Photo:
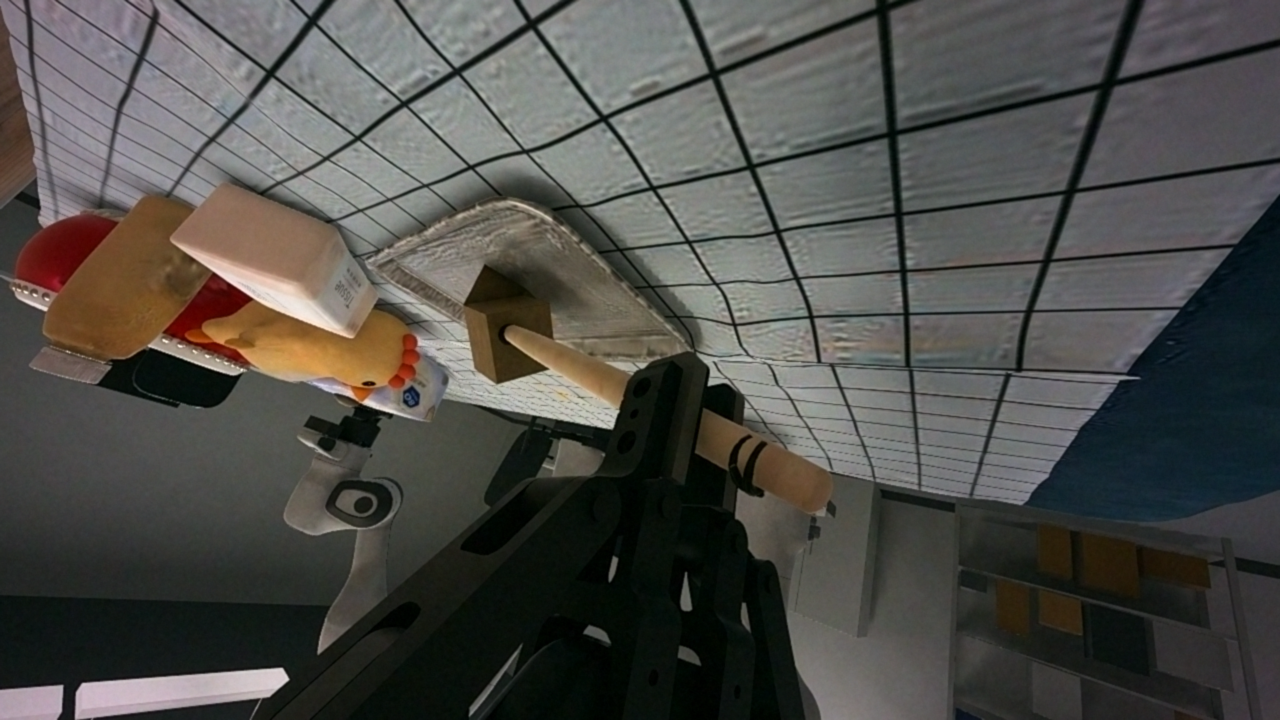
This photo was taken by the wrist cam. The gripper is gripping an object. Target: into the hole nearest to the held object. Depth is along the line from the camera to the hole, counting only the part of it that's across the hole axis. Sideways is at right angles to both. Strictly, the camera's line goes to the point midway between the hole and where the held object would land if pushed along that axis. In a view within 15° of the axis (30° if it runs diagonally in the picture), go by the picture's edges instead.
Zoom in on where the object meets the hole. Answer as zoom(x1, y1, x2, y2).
zoom(470, 280, 570, 380)
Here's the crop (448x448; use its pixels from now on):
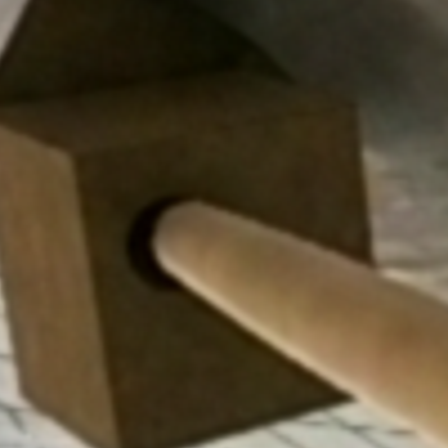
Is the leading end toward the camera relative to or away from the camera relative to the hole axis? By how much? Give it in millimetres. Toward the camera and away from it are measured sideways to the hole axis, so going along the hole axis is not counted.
0.0 mm
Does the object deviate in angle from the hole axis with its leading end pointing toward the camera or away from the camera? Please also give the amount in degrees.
Away, 9 degrees
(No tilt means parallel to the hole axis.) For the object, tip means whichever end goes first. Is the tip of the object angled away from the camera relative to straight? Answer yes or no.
yes
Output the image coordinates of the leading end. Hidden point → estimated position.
(191, 238)
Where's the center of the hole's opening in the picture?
(175, 243)
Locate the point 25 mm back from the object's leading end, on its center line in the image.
(238, 263)
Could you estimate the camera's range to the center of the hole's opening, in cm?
30.0 cm
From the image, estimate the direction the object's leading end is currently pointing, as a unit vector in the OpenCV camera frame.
[-0.52, -0.19, 0.83]
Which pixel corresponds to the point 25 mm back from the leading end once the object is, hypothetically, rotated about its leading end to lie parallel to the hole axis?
(265, 272)
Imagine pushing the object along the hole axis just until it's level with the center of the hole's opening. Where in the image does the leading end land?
(180, 233)
